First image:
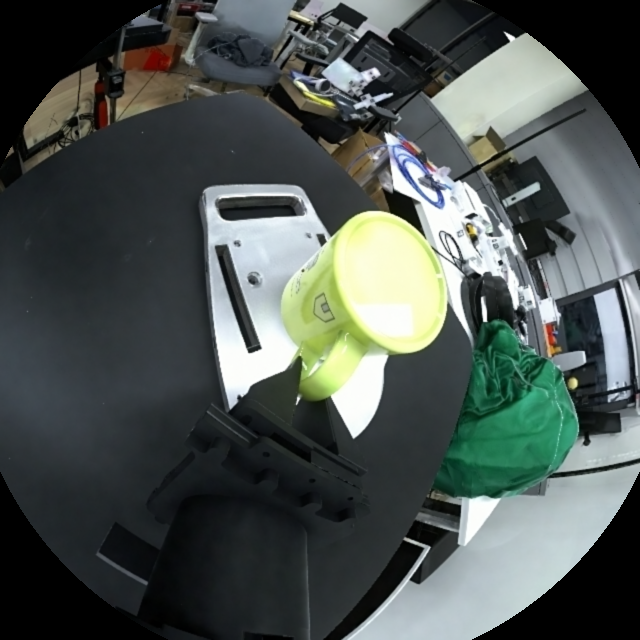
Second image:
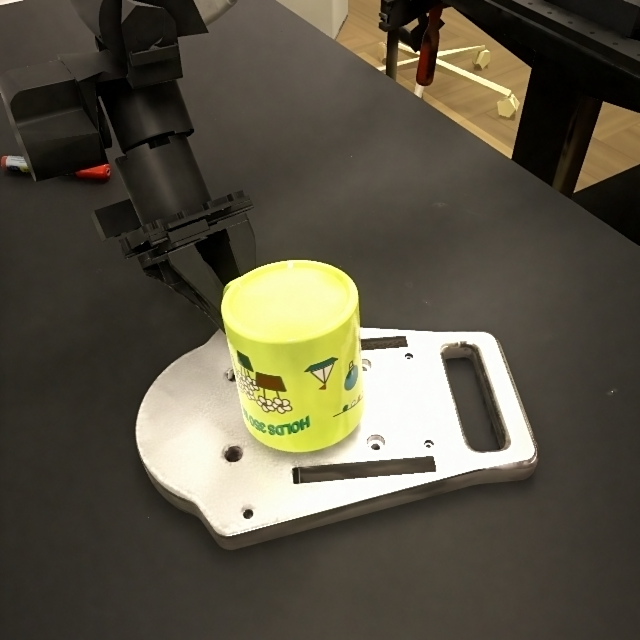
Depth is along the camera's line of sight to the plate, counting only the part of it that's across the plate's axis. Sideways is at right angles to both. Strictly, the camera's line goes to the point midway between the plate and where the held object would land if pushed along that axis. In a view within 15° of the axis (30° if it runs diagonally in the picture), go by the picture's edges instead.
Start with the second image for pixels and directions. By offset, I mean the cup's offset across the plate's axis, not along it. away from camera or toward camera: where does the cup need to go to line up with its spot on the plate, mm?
away from camera, 12.5 mm
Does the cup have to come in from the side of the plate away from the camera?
No
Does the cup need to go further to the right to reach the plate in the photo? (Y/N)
Y
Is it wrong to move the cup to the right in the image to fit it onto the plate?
No
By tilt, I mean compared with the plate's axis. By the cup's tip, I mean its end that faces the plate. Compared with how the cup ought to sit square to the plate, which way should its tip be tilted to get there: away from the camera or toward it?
Away from the camera
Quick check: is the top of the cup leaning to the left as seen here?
Yes.
